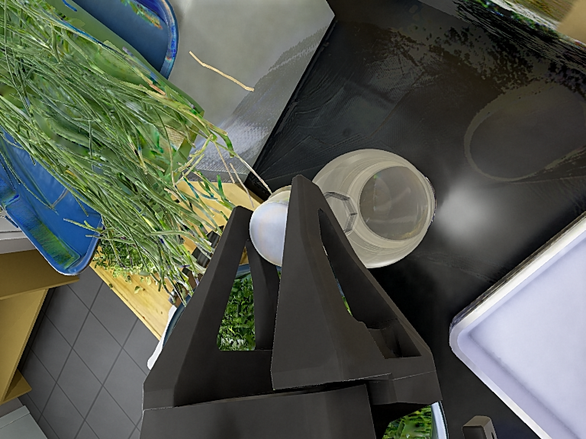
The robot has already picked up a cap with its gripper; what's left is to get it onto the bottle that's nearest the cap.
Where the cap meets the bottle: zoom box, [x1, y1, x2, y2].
[220, 150, 360, 290]
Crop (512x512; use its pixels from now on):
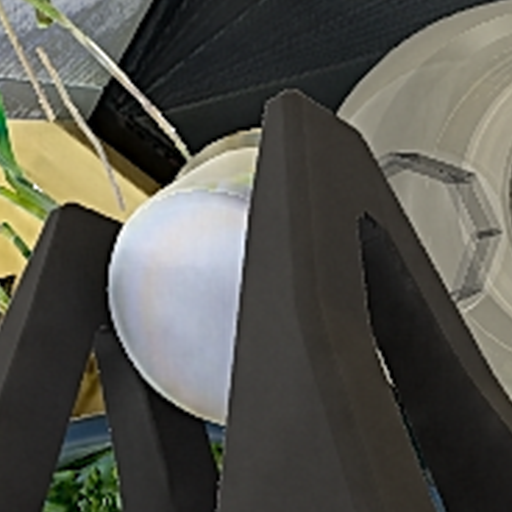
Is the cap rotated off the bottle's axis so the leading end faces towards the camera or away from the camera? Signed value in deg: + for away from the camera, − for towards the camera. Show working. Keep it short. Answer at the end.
Leading end at (281, 257)
10 mm back along its center line: (248, 286)
If it were straight, that would be at (247, 263)
The difference has a component of 4.7 px away from the camera
At about 7.76 px/mm, that's 4.7 / 7.76 = 0.6 mm
Its tail end leans asin(0.6 / 10) = 3° that way, so its leading end points towards the camera
=> -3
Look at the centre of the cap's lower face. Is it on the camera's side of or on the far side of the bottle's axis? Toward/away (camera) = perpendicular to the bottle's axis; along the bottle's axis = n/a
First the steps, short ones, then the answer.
Leading end at (281, 257), bottle at (393, 240)
Gap along the axis ≈ 33.6 mm
Pushed straight on, it lands at (371, 241)
Its miss has a component of 21.8 px away from the camera
Scale that way ≈ 6.42 px/mm
Offset = 21.8 / 6.42 = 3.4 mm
=> Far side
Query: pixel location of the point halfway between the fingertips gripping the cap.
(199, 169)
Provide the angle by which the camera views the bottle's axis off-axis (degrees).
19 degrees
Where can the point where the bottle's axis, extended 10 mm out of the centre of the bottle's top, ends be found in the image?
(370, 244)
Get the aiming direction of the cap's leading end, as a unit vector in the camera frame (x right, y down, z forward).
[0.40, -0.34, 0.85]
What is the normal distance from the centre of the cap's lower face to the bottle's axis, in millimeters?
3.4 mm
